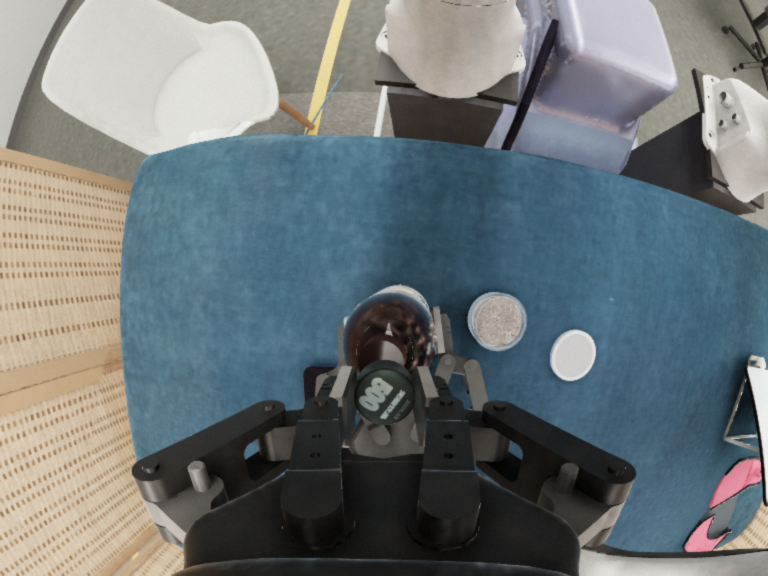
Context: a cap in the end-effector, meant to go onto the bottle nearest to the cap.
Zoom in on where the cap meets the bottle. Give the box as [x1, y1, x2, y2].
[330, 300, 470, 440]
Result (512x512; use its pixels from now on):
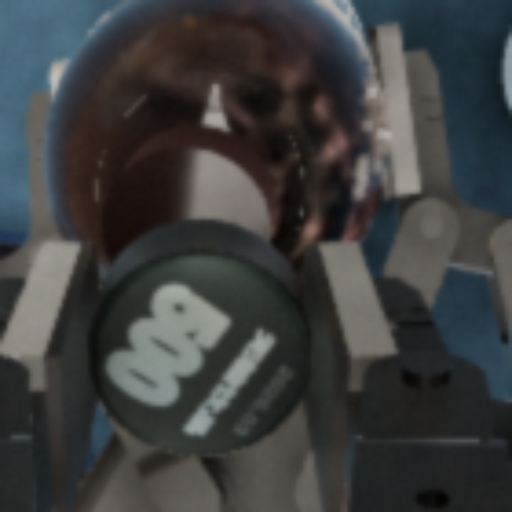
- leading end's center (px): [200, 317]
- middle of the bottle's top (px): [185, 230]
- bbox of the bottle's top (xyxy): [100, 147, 271, 310]
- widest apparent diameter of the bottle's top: 171 px
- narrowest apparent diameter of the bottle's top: 162 px
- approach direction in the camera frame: [0.10, -0.04, 0.99]
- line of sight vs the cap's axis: 20 degrees
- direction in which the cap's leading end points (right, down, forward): [0.01, -0.05, 1.00]
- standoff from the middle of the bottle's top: 9 mm
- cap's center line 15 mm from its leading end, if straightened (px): [189, 357]
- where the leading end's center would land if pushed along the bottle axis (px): [206, 295]
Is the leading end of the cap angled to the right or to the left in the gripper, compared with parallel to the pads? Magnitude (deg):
0 degrees
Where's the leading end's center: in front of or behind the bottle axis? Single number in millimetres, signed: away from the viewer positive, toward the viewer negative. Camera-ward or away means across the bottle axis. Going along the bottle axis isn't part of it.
+8
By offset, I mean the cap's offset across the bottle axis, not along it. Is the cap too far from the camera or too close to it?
Too far from the camera, by 8 mm.
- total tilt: 5 degrees
